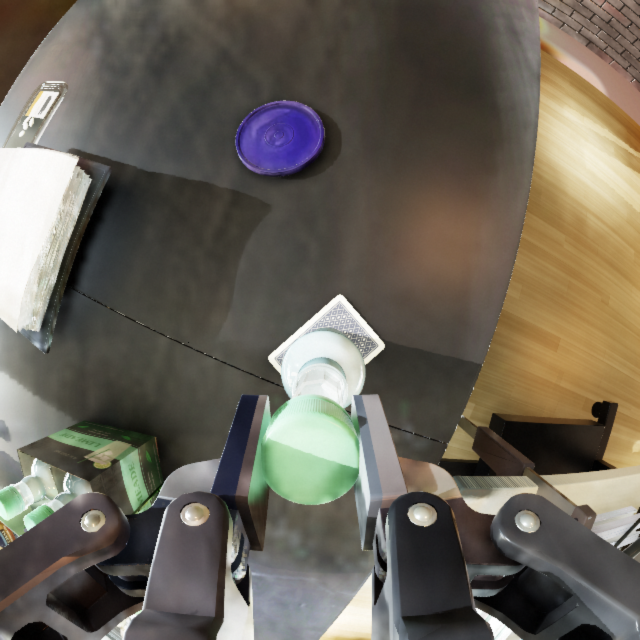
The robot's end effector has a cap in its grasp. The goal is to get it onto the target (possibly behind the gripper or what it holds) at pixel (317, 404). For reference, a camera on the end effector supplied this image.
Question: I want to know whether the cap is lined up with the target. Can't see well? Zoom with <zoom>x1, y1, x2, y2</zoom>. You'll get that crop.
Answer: <zoom>220, 350, 390, 520</zoom>
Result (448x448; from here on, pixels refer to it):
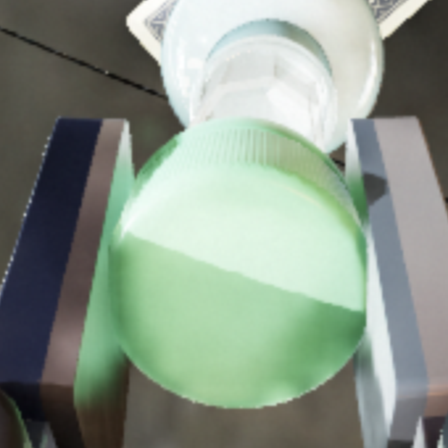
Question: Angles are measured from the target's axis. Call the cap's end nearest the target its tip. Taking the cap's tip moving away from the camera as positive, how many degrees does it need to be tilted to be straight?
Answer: -3.4°
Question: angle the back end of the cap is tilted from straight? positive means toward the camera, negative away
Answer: +3.4°
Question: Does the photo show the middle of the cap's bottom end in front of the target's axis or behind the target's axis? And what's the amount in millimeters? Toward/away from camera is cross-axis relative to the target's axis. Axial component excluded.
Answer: 1.6 mm behind
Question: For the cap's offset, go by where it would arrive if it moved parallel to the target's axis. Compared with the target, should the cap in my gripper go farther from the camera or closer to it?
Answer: It should go closer to the camera.
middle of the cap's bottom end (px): (240,220)
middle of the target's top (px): (257,143)
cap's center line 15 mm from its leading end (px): (239,267)
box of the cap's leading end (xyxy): [132, 115, 348, 316]
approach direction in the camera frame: [0.04, -0.01, 1.00]
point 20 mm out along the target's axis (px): (249,187)
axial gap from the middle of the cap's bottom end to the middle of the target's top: 27.5 mm
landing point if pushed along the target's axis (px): (253,152)
